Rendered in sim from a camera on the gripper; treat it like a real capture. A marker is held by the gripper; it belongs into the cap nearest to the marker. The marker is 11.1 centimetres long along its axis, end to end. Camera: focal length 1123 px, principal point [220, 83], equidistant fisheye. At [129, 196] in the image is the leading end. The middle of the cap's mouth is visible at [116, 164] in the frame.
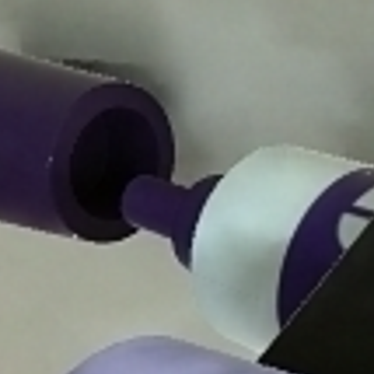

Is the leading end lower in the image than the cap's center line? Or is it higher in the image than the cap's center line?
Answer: Lower
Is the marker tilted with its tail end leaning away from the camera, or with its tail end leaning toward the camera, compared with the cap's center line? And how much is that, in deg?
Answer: Toward, 3 degrees
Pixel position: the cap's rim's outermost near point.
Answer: [71, 152]
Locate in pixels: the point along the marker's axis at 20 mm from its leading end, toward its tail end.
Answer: [275, 247]
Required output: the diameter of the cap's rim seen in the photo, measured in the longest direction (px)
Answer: 116 px
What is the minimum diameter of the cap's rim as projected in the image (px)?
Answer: 87 px
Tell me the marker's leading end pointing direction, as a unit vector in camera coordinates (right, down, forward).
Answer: [-0.65, -0.13, 0.75]
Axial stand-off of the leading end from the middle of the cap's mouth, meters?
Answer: 0.0025 m
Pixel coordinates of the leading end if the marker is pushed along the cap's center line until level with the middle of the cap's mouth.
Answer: [113, 191]
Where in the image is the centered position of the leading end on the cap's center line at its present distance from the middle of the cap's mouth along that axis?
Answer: [133, 168]
